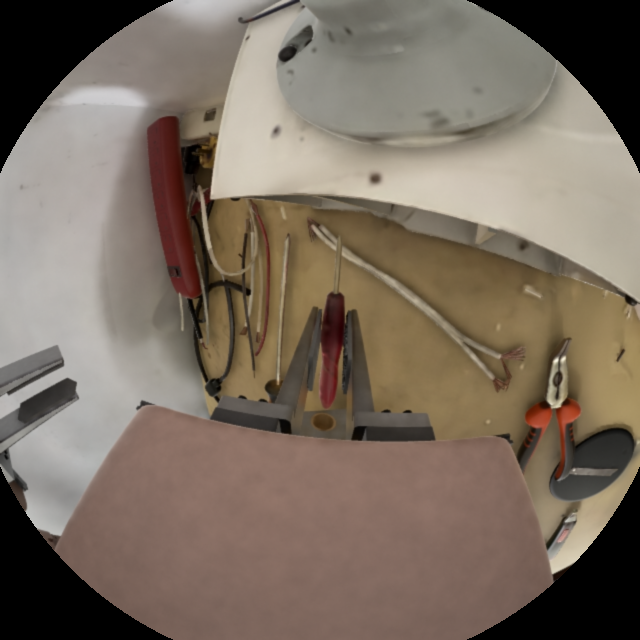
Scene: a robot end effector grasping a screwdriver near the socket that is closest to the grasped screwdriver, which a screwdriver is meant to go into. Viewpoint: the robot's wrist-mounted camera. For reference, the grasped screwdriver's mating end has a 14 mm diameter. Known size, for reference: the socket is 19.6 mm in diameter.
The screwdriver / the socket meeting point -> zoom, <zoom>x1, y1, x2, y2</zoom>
<zoom>260, 330, 380, 450</zoom>
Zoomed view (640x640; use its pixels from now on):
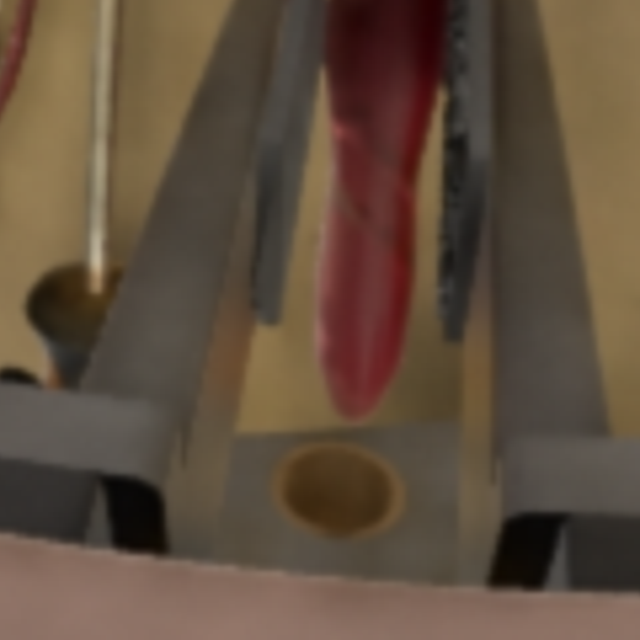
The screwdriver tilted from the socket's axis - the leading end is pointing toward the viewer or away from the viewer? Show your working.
If it were straight, the screwdriver would be seen about 47° from end-on
It's seen about 37° from end-on
Its back end leans 47 - 37 = 10° toward the viewer, so its leading end points away from the viewer
So: Away
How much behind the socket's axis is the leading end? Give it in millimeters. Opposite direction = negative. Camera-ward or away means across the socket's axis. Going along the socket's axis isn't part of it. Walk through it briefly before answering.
Leading end at (353, 414), socket at (337, 489)
Gap along the axis ≈ 18.3 mm
Pushed straight in, it lands at (339, 489)
Its miss has a component of 0.2 px away from the viewer
Scale that way ≈ 4.15 px/mm
Offset = 0.2 / 4.15 = 0.0 mm
So: 0.0
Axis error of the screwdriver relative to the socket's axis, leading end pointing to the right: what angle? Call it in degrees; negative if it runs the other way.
4
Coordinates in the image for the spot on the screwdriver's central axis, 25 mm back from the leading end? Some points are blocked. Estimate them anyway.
(362, 315)
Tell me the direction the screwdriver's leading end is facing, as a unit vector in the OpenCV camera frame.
[-0.03, 0.85, 0.53]
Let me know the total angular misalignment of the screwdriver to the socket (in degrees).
10°
